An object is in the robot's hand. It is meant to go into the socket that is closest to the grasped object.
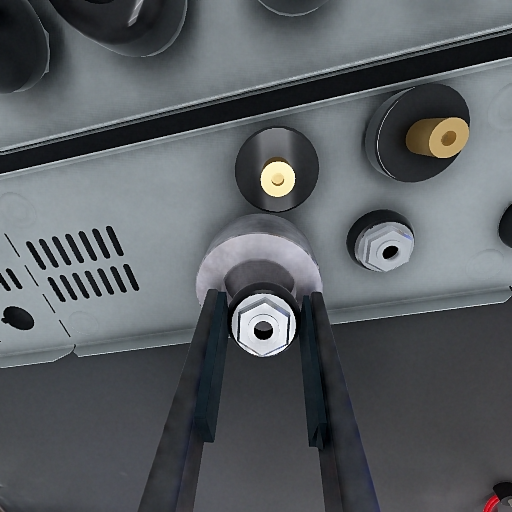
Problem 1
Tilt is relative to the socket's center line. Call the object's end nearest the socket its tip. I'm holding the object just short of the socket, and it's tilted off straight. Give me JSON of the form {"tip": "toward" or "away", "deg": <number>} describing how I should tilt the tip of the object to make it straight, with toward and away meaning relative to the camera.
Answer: {"tip": "toward", "deg": 20.3}
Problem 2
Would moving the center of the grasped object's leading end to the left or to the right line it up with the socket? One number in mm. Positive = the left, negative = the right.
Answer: +3
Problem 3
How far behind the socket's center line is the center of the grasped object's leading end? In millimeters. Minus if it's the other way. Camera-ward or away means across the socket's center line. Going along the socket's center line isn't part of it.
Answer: +6
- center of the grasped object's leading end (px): (263, 317)
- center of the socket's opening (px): (258, 292)
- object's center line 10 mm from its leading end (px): (263, 325)
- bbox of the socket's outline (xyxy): [221, 258, 295, 321]
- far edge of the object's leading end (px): (262, 352)
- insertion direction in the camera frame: [0.04, -0.43, 0.90]
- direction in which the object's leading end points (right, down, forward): [0.04, -0.09, 1.00]
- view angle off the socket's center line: 33.2°
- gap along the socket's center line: 9 mm
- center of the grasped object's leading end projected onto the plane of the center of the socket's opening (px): (264, 304)
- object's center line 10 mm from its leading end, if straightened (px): (263, 334)
